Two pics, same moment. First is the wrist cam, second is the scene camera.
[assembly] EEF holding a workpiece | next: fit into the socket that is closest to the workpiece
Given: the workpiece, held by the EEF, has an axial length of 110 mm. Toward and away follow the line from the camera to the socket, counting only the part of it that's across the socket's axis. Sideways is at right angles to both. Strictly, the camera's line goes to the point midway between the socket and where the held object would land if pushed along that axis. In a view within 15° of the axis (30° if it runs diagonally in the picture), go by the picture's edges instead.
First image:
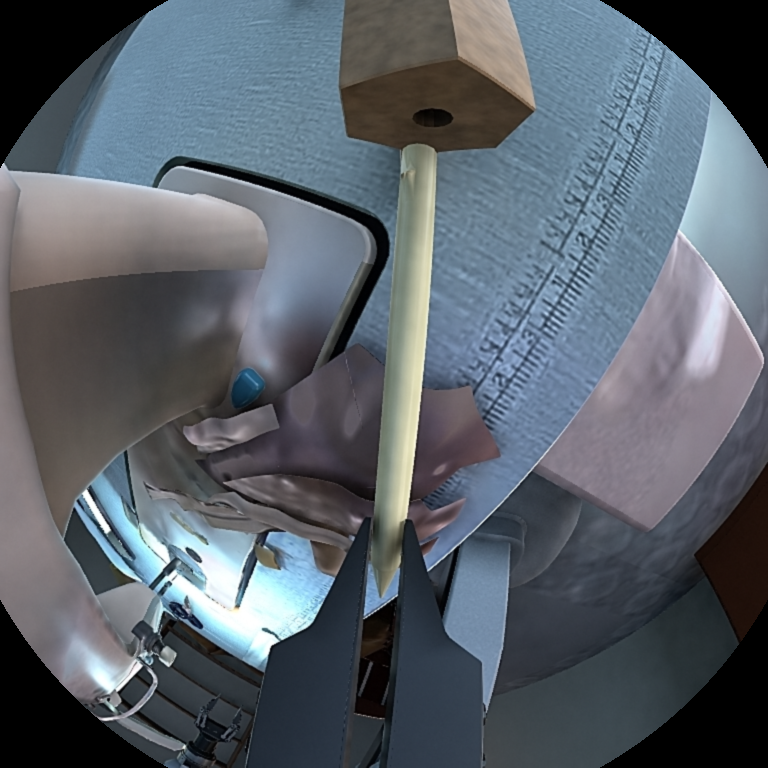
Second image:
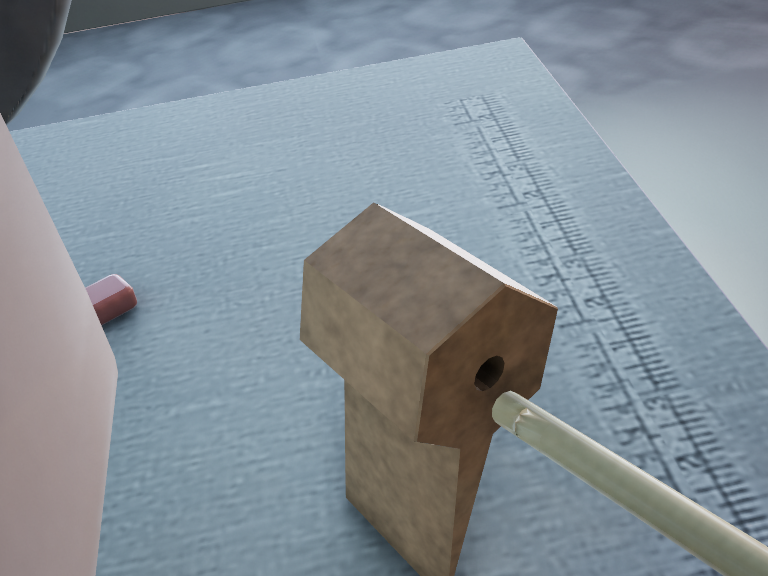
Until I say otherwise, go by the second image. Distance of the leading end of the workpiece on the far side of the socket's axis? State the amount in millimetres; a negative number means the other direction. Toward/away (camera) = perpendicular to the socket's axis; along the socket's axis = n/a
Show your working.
The second image: leading end at [505, 407], socket at [489, 373]
The first image: leading end at [419, 153], socket at [432, 118]
Let g be the gap along the axis, d the offset away from the second image's camera, and s the offset downward in the second image
s ≈ 3.7 mm
In the second image it looks 6.9 mm out along the axis: 0.84 g + 0.54 d - 0.01 s = 6.9
In the first image it looks -3.3 mm across the axis (right is positive): 0.59 d - 0.81 s = -3.3
Solving: g = 8.6 mm, d = -0.5 mm
So: -0.5

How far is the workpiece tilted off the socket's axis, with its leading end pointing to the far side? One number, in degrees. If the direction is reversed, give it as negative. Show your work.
If it were straight, the workpiece would be seen about 59° from end-on
It's seen about 49° from end-on
Its tail end leans 59 - 49 = 10° to the near side, so its leading end points to the far side
So: 10

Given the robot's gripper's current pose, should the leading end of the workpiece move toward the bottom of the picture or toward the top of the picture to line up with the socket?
Up

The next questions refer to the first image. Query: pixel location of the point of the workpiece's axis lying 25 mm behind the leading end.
[413, 255]

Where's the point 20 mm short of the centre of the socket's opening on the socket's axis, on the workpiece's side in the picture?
[436, 197]

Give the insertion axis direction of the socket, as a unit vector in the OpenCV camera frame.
[-0.01, -0.95, -0.32]

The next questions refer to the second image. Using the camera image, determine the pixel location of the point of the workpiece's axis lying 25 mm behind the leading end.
[592, 463]

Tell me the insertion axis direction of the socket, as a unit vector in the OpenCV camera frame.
[-0.60, -0.44, 0.67]

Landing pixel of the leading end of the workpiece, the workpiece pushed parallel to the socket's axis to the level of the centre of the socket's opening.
[478, 386]

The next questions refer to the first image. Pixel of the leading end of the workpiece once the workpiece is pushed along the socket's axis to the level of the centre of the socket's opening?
[418, 122]
